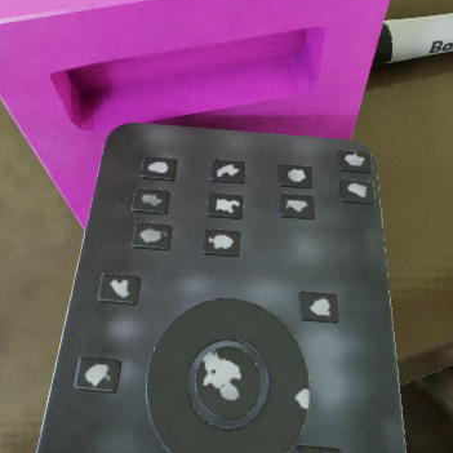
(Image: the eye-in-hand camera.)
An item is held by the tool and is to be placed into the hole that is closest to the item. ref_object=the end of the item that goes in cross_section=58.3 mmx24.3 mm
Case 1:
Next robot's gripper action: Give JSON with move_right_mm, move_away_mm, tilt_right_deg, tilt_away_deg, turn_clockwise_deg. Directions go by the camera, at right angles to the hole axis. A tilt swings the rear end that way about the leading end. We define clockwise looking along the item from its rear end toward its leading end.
{"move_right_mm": -6.7, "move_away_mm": -13.3, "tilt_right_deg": 14, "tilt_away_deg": 2, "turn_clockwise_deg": -5}
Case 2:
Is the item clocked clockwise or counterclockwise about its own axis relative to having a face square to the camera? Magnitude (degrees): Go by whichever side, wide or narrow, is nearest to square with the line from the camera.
Clockwise, 2 degrees
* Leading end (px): (238, 153)
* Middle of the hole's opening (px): (194, 82)
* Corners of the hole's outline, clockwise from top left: (46, 71), (326, 24), (315, 92), (77, 133)
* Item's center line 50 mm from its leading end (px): (224, 395)
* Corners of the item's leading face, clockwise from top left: (117, 118), (366, 138), (344, 184), (127, 167)
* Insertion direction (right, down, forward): [-0.18, -0.79, 0.58]
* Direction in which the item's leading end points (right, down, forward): [0.06, -0.80, 0.59]
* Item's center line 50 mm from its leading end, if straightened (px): (291, 391)
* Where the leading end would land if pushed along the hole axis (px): (228, 108)
